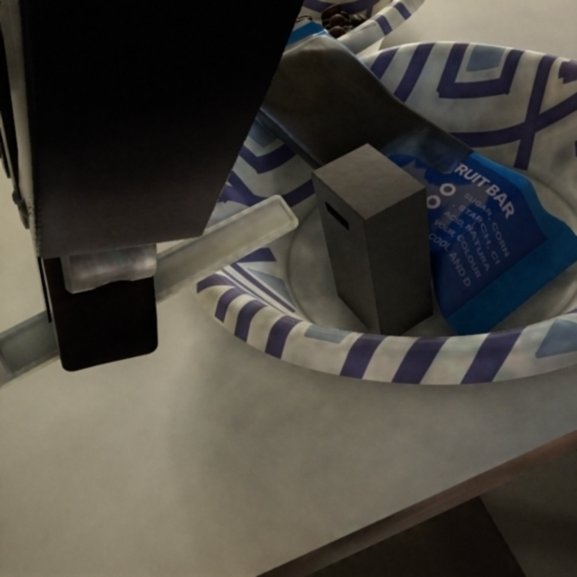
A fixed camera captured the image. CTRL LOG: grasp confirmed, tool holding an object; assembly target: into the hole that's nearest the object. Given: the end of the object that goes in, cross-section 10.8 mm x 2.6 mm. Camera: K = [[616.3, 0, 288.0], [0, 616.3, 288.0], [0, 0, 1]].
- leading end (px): [289, 209]
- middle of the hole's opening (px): [337, 216]
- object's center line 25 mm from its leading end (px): [202, 256]
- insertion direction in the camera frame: [0.86, -0.47, 0.20]
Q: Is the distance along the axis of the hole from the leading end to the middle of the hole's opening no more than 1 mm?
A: no
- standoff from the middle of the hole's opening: 0.0109 m
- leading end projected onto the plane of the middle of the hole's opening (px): [325, 190]
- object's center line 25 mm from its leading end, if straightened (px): [202, 255]
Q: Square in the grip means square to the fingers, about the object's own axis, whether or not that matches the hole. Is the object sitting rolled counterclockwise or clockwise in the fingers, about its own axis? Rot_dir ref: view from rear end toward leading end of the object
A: clockwise
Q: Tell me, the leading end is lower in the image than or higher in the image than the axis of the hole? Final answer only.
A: higher
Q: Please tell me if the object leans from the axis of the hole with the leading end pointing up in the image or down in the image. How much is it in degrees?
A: up, 0.7°
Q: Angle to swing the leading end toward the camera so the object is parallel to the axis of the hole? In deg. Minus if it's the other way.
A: 0.4
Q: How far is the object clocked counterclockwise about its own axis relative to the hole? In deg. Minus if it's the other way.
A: -23.1
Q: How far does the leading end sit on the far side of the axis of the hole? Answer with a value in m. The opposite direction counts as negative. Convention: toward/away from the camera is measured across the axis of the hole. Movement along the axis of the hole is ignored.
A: -0.0012
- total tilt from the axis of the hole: 0.8°
